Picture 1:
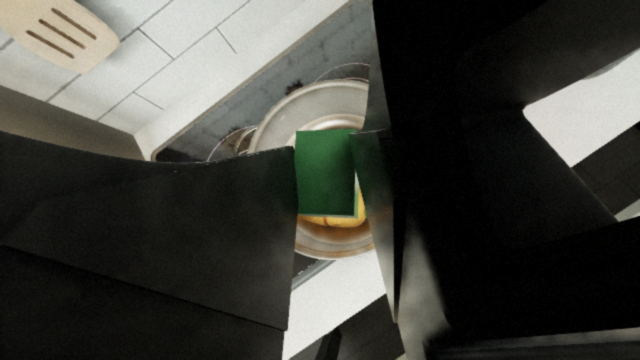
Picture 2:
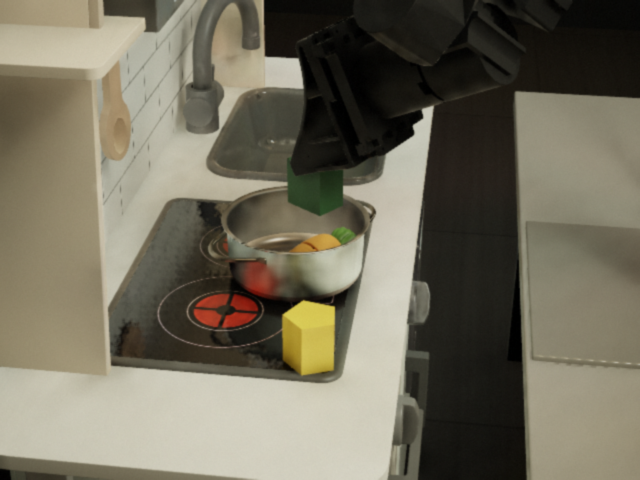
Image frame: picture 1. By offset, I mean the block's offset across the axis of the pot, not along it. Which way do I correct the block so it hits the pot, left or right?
left
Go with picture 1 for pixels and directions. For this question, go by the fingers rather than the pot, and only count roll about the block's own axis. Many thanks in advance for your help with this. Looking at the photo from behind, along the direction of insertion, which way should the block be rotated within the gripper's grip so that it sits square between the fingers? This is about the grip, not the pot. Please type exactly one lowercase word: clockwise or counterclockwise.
counterclockwise
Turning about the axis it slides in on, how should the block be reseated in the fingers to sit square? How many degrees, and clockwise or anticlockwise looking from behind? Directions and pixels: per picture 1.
11 degrees anticlockwise
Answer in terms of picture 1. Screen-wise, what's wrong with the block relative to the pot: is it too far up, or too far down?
It's too far down on the screen.
